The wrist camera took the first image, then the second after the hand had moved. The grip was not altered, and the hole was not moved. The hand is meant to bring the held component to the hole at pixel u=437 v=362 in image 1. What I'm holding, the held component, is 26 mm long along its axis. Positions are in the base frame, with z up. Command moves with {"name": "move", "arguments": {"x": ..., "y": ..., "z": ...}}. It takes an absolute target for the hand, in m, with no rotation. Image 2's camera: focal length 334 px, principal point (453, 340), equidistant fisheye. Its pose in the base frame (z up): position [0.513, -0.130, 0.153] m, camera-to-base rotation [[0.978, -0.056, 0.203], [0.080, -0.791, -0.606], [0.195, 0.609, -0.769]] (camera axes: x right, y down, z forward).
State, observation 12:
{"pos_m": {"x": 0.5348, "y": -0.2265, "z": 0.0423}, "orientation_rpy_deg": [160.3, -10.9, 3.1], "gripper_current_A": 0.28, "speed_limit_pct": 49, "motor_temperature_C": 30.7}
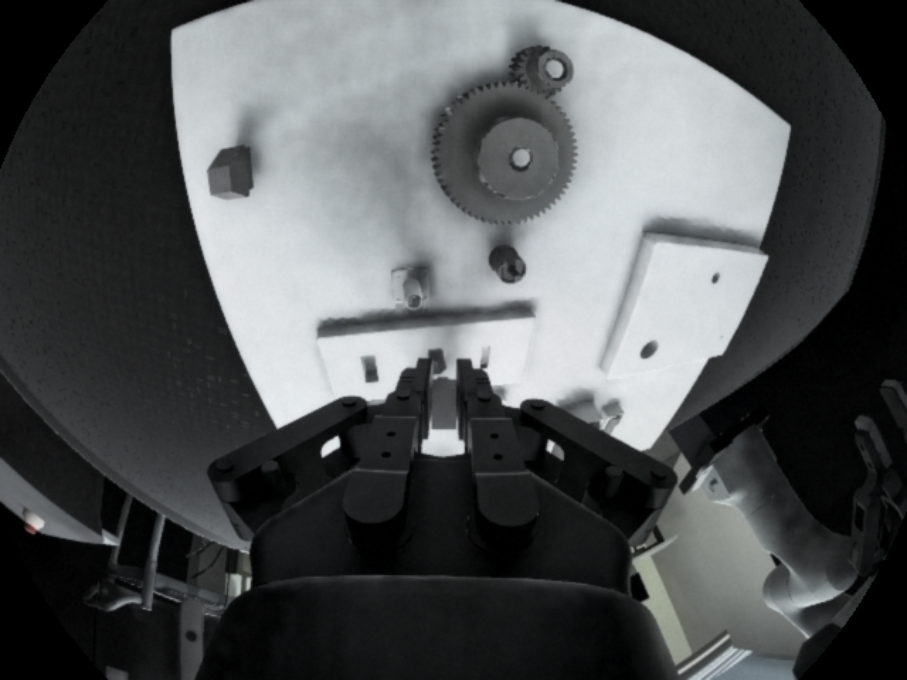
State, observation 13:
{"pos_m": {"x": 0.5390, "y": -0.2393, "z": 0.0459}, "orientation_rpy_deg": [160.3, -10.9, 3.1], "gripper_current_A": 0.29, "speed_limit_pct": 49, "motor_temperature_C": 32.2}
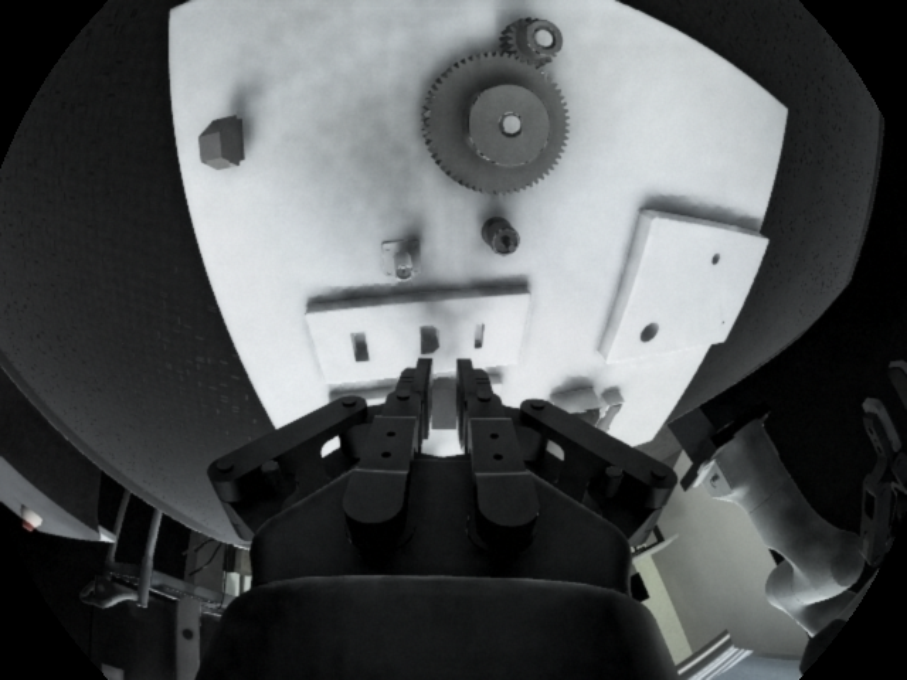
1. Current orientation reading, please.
[160.3, -10.9, 3.1]

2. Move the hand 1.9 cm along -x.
{"name": "move", "arguments": {"x": 0.5200, "y": -0.2393, "z": 0.0459}}
